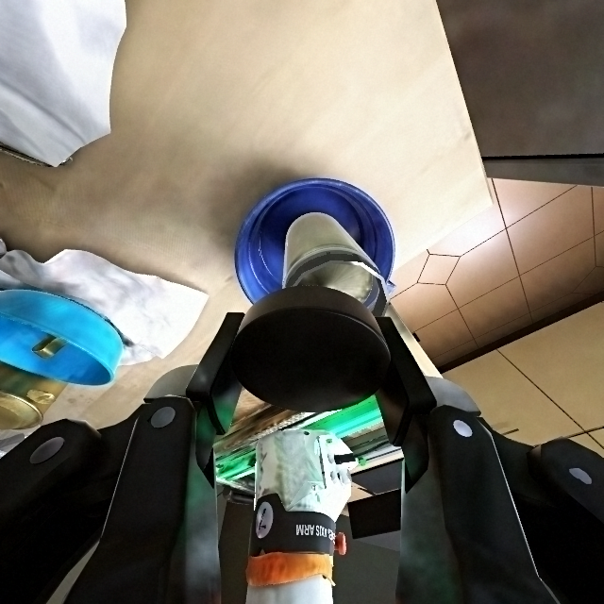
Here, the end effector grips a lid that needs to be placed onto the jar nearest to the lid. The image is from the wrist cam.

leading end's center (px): x=309, y=343
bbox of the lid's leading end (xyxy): [239, 284, 379, 385]
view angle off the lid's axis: 44°
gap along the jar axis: 1.70 cm
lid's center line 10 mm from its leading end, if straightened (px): x=311, y=364
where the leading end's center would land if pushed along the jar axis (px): x=307, y=316

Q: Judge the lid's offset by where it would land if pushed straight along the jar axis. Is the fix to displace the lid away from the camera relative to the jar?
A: No

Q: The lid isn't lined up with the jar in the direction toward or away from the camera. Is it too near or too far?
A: Too far

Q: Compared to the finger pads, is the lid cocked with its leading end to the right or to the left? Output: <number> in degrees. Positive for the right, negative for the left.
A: 0
